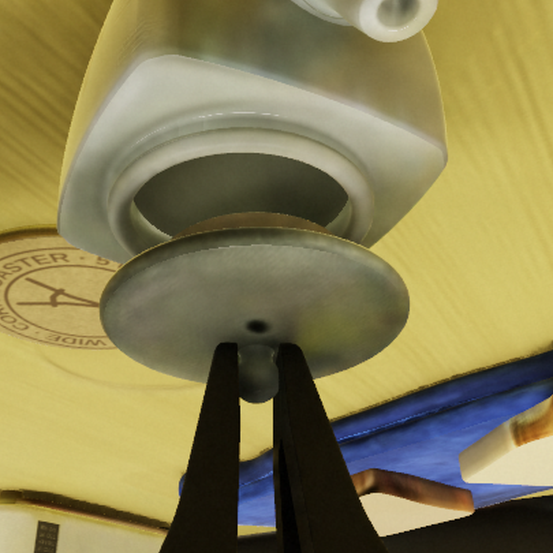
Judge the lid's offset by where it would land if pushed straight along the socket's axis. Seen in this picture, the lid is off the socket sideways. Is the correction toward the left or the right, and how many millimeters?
Toward the left, 2.0 mm
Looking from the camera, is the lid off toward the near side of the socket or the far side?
Far side
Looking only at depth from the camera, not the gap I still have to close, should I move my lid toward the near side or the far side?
Toward the near side.
